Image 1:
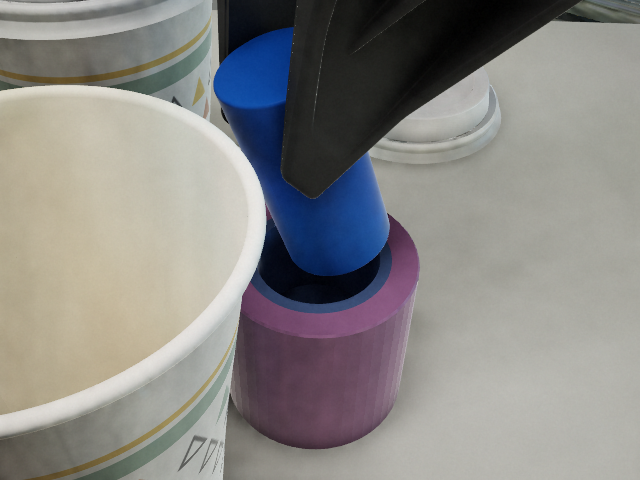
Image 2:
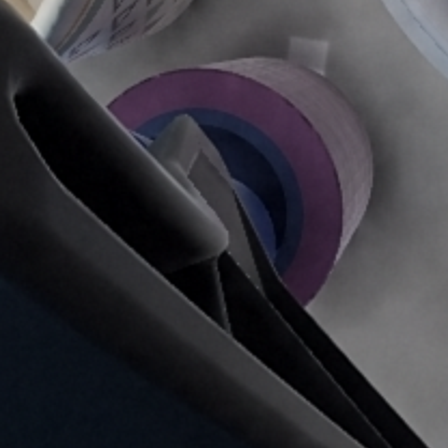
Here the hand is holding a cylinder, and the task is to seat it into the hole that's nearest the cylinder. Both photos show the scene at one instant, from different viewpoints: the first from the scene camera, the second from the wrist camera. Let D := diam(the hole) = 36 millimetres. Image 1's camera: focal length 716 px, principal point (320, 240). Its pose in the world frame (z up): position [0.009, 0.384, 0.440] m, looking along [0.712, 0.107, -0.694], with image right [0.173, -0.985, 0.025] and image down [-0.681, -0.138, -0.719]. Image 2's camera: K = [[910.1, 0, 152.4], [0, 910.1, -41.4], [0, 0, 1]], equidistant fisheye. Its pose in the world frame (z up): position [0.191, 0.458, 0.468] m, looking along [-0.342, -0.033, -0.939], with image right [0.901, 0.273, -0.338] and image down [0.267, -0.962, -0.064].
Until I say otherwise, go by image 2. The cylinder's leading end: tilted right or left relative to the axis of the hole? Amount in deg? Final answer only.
Right, 2°
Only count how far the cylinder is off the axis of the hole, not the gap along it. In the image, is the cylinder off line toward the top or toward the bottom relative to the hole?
Toward the bottom
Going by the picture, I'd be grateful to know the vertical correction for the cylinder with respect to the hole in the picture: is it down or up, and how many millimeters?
Up, 6 mm
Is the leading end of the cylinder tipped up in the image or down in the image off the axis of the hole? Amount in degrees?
Down, 17°
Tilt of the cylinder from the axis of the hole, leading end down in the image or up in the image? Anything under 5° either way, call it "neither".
Down
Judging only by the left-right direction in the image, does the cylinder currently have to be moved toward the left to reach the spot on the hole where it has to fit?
Yes
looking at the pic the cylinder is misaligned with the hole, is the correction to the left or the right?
to the left
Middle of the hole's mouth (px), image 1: (318, 256)
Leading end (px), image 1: (338, 235)
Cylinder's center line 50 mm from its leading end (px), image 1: (286, 95)
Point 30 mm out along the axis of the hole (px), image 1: (320, 174)
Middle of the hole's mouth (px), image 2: (199, 211)
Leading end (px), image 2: (201, 246)
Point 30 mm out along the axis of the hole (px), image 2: (148, 245)
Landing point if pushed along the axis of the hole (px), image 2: (209, 240)
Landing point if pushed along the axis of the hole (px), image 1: (337, 249)
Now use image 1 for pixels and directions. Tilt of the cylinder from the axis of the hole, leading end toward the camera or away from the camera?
Away
